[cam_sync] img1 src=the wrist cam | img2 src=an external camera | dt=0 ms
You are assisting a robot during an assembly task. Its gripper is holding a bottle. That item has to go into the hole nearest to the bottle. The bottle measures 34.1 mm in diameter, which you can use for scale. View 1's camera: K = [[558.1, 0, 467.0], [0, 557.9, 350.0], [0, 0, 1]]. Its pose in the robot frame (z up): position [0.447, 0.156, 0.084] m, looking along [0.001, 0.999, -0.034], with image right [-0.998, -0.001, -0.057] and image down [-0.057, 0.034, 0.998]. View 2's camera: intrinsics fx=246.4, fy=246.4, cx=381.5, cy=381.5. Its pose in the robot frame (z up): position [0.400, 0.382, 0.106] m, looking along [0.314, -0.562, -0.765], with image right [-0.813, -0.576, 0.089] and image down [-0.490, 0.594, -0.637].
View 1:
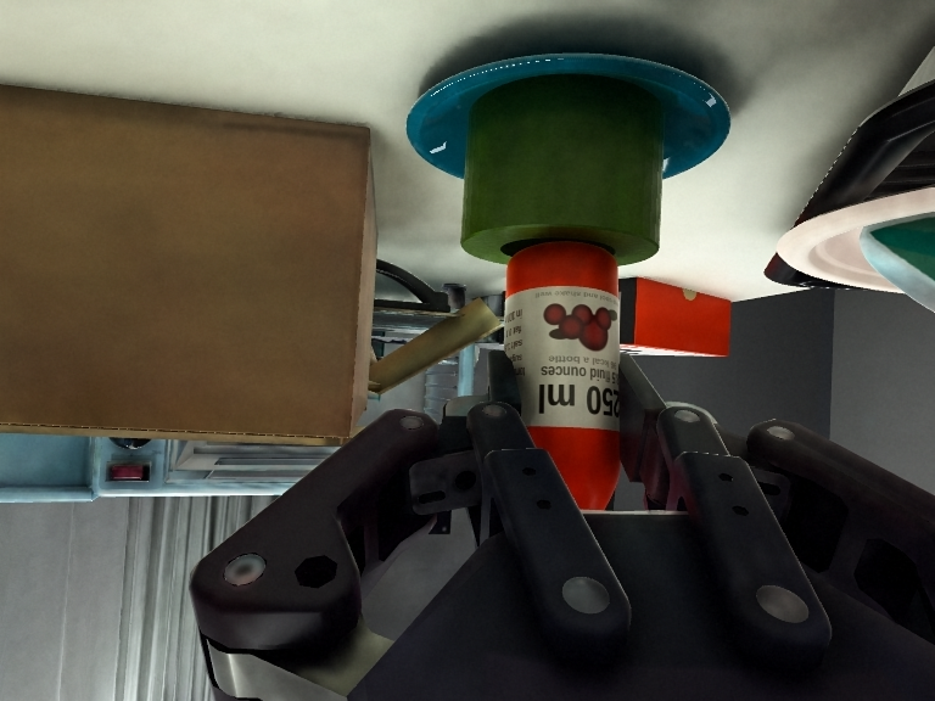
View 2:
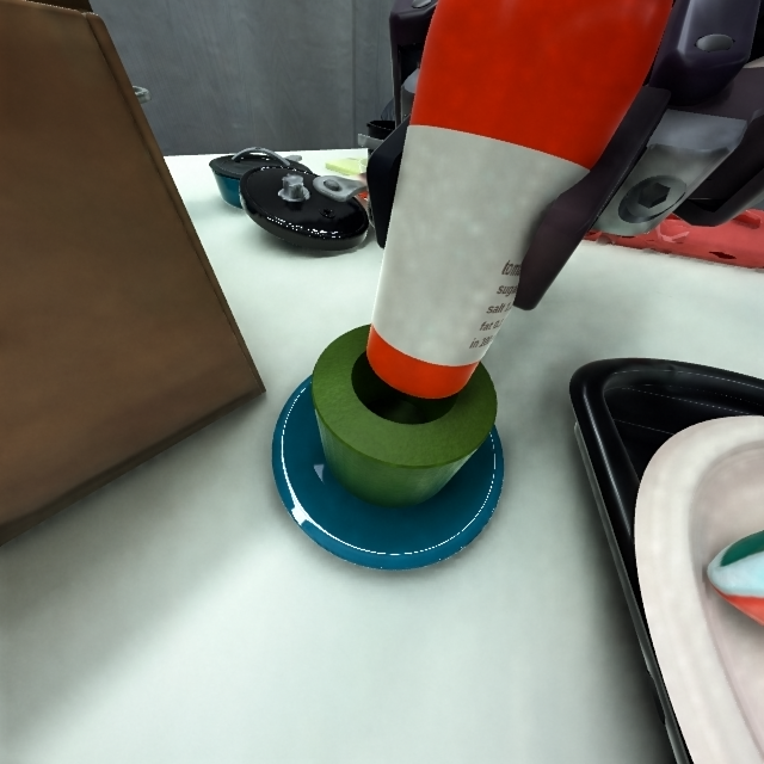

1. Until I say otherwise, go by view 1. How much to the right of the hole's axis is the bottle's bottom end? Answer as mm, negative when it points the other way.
1.5
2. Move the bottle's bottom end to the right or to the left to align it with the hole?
Left
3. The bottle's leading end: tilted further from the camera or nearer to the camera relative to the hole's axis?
Further
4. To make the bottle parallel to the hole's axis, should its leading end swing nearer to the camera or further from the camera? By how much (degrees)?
Nearer, 10°
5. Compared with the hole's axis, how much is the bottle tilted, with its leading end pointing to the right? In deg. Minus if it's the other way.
-2
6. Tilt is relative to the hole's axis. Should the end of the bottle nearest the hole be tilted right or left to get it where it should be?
right
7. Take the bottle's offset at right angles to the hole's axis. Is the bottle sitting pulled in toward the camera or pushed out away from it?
Pulled in toward the camera, 3.5 mm.
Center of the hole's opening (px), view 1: [557, 251]
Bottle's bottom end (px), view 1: [561, 258]
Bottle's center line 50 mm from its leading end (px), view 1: [560, 420]
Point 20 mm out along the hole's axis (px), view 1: [553, 314]
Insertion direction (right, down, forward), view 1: [0.06, -1.00, 0.03]
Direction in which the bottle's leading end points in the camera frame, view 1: [0.04, -0.98, 0.20]
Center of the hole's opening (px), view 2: [405, 377]
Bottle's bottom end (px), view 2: [415, 366]
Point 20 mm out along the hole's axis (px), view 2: [417, 328]
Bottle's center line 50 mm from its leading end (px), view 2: [487, 171]
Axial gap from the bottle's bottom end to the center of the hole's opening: 2.9 mm
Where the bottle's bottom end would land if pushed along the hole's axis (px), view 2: [413, 372]
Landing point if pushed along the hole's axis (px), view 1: [562, 249]
